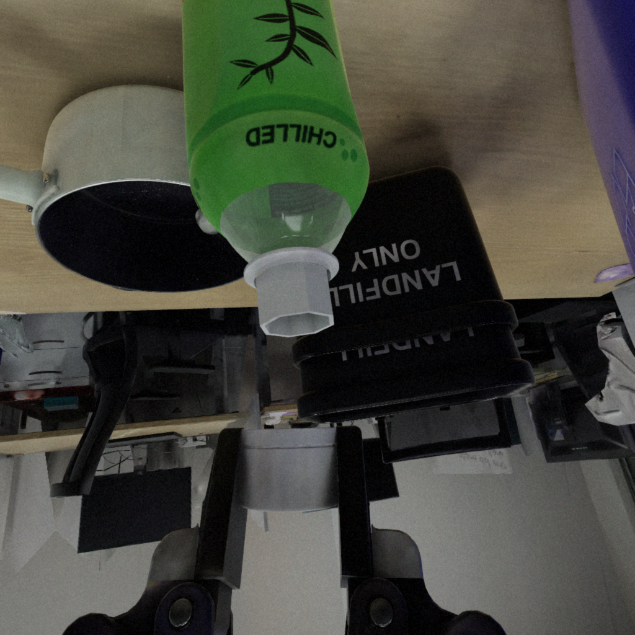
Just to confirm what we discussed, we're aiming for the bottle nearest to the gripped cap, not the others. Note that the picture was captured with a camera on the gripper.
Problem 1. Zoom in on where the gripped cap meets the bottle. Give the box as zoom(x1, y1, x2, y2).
zoom(100, 300, 430, 630)
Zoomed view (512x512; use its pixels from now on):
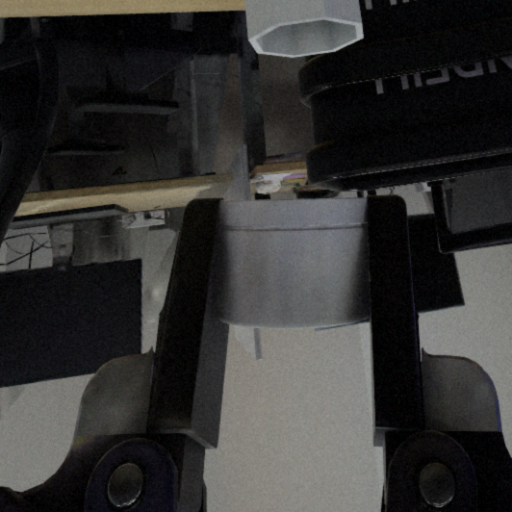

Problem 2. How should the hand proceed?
Tilt the gripped cap's tail end 6 degrees right and 4 degrees to the near side, pivoting on its leading end. Move the gripped cap 6 mm right and 2 mm to the near side. Then push it straight on.

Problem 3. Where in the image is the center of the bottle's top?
(307, 39)

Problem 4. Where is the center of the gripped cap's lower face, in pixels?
(297, 198)

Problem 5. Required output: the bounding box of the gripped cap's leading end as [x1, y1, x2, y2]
[219, 196, 372, 199]

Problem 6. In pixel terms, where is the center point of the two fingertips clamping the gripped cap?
(298, 215)

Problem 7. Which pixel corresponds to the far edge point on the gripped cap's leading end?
(299, 199)

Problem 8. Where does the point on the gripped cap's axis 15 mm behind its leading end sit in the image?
(297, 281)

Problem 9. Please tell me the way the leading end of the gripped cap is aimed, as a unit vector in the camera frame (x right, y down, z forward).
[-0.02, -0.96, 0.27]

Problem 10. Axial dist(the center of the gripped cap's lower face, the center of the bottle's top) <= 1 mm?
No

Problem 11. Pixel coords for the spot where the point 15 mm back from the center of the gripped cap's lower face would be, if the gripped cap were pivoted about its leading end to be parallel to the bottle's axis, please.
(305, 281)
